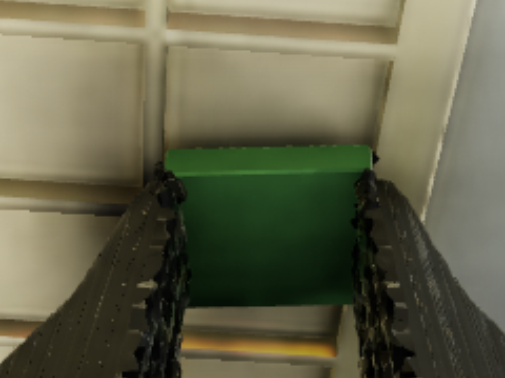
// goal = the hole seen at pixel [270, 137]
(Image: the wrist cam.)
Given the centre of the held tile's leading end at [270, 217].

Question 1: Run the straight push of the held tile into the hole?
Not yet. Roll the held tile 6.1° clockwise, as seen from its back end. Shift the held tile 12.9 mm nearer to the camera. Then push it straight in.
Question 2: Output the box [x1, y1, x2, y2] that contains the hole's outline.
[159, 43, 394, 221]
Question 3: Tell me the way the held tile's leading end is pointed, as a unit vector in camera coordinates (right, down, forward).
[0.00, -0.73, 0.68]
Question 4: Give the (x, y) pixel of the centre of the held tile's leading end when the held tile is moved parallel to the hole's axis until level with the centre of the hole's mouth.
[271, 209]
